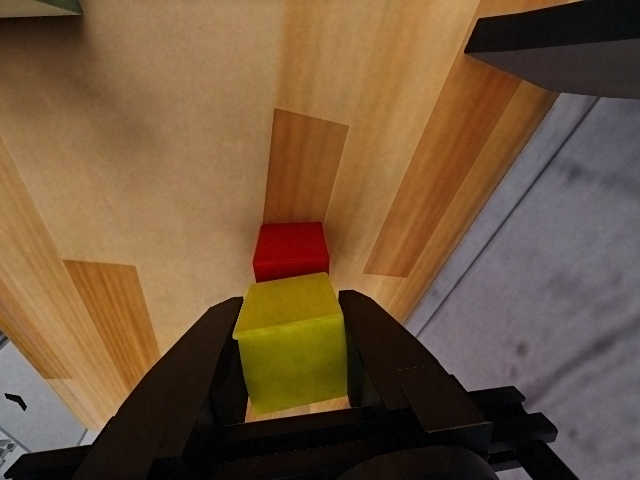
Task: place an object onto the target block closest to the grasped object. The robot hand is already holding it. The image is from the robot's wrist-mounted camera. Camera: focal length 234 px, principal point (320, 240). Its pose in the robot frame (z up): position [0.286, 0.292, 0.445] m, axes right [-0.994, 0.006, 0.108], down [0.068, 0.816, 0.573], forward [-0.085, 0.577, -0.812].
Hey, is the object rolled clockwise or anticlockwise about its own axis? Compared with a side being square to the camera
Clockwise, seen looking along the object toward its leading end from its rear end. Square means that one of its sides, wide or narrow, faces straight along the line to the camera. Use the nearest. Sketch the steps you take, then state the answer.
Across its leading end, its midline runs from (256, 316) to (330, 303)
Square to the camera, that would run from (255, 313) to (331, 306)
So it's rolled about 6° anticlockwise
Final answer: Anticlockwise
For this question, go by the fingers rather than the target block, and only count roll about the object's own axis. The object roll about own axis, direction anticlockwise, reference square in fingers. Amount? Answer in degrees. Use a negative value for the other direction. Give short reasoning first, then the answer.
Across its leading end, its midline runs from (256, 316) to (330, 303)
Square in the fingers, that would run from (255, 313) to (331, 306)
So it's rolled about 6° anticlockwise
Final answer: +6
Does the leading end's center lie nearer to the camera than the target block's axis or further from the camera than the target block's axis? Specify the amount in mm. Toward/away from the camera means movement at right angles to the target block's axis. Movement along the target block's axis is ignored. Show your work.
Leading end at (294, 309), target block at (293, 287)
Gap along the axis ≈ 7.7 mm
Pushed straight on, it lands at (293, 295)
Its miss has a component of 7.3 px further from the camera
Scale that way ≈ 1.65 px/mm
Offset = 7.3 / 1.65 = 4.4 mm
Final answer: Further, 4.4 mm
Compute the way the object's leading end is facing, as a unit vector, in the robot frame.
[0.03, 0.31, -0.95]
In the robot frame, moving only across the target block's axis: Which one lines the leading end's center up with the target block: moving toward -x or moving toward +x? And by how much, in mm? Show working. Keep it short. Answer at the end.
Move to the right ≈ 0.0 mm, along [-1.00, 0.06, 0.00]
Move further from the camera ≈ -4.4 mm, along [0.06, 1.00, 0.00]
x: 0.0 × -1.0 + -4.4 × 0.06 = -0.3 mm
Final answer: -x, 0.3 mm
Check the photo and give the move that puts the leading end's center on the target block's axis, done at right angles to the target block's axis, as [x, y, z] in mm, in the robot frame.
[-0.2, -4.4, 0.0]
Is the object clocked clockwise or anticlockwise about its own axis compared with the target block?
Anticlockwise
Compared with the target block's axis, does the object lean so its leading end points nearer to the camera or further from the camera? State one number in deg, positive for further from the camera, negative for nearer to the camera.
+18
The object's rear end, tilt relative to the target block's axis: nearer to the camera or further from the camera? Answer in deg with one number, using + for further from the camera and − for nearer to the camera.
-18
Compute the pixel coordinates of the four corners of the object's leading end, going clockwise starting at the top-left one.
(248, 283), (326, 270), (334, 333), (263, 346)
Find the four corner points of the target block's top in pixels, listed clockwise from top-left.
(251, 263), (330, 258), (327, 307), (261, 313)
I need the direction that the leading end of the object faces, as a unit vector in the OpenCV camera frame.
[-0.13, -0.28, 0.95]
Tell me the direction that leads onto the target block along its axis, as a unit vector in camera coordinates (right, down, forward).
[-0.11, -0.57, 0.81]
